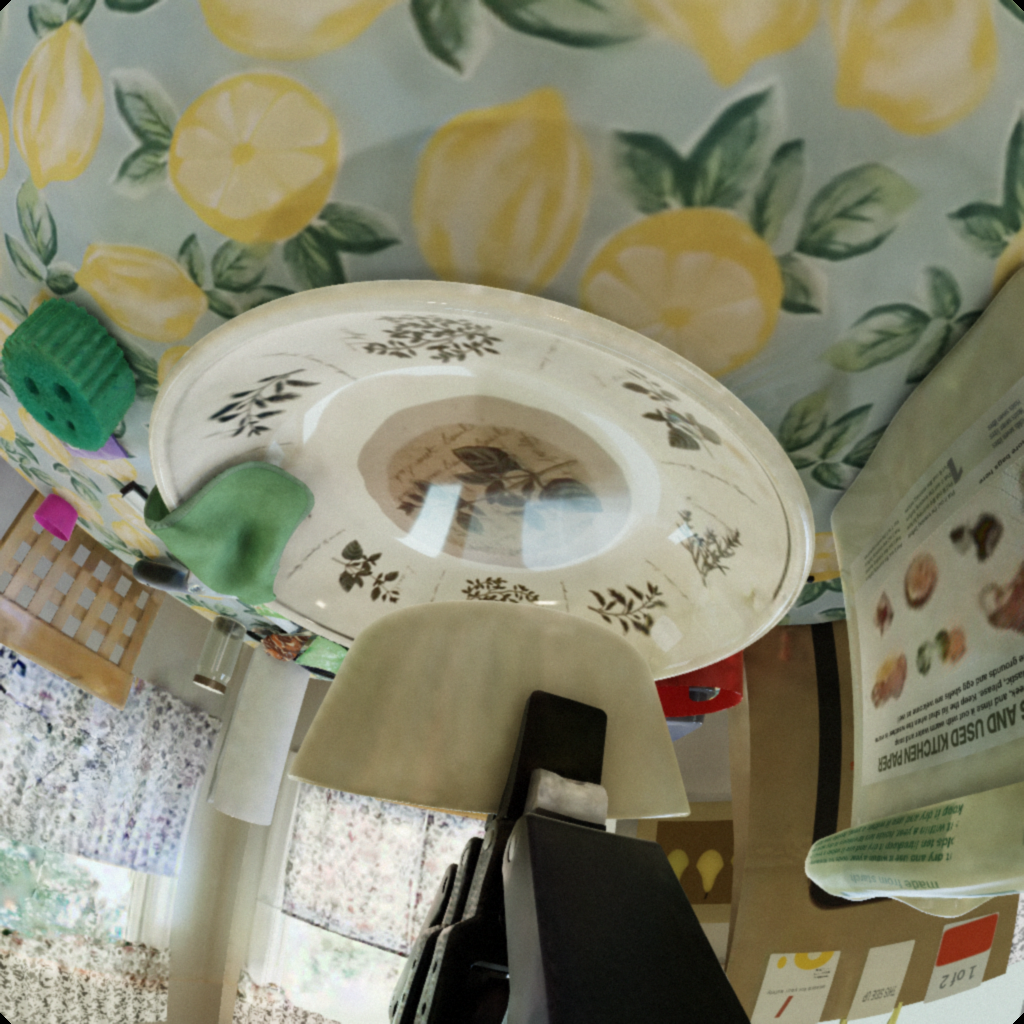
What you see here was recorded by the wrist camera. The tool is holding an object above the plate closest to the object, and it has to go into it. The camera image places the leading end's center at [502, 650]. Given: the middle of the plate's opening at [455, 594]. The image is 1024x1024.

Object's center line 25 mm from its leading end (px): [496, 709]
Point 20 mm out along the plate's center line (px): [448, 631]
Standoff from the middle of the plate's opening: 35.5 mm
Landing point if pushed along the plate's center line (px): [514, 575]
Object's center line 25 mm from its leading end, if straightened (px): [493, 709]
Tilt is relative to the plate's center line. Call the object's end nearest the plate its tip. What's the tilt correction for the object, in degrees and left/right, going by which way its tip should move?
3° right
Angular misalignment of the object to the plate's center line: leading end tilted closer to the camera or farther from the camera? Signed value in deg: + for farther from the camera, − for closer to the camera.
1
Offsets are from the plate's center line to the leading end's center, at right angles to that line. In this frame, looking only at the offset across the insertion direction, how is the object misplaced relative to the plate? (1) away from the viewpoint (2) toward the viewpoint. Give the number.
2
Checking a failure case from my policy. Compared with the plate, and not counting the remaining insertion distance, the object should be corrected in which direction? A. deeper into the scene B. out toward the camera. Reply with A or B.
A
